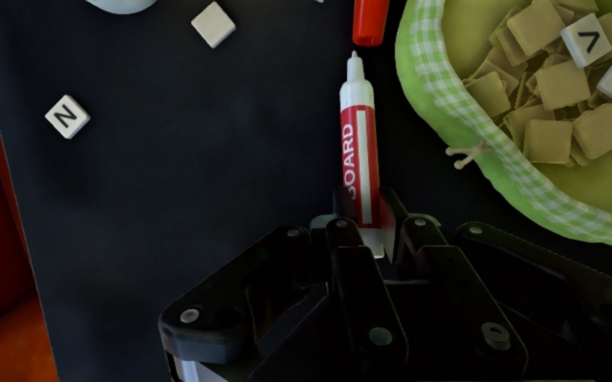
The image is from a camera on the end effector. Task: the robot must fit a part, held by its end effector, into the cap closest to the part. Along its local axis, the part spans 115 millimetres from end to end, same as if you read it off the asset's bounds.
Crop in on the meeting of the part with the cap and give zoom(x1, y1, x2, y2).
zoom(300, 20, 400, 120)
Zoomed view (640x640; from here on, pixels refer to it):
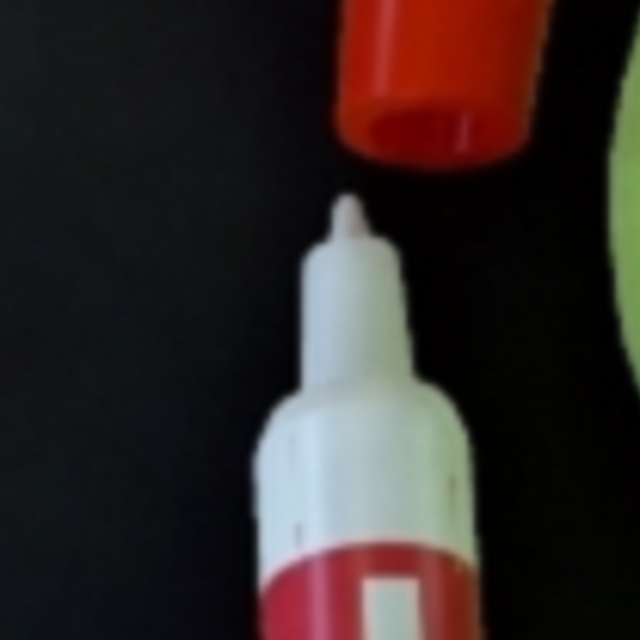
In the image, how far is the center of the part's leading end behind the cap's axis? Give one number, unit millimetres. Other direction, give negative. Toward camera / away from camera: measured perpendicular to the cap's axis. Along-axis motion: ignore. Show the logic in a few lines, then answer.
Leading end at [347, 200], cap at [430, 133]
Gap along the axis ≈ 4.5 mm
Pushed straight in, it lands at [353, 148]
Its miss has a component of 19.7 px away from the viewer
Scale that way ≈ 4.56 px/mm
Offset = 19.7 / 4.56 = 4.3 mm
=> 4.3
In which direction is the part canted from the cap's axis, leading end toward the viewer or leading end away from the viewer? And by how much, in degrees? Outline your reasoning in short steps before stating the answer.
If it were straight, the part would be seen about 70° from end-on
It's seen about 54° from end-on
Its back end leans 70 - 54 = 16° toward the viewer, so its leading end points away from the viewer
=> away, 16°
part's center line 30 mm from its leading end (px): [364, 506]
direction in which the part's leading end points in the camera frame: [-0.01, -0.97, 0.24]
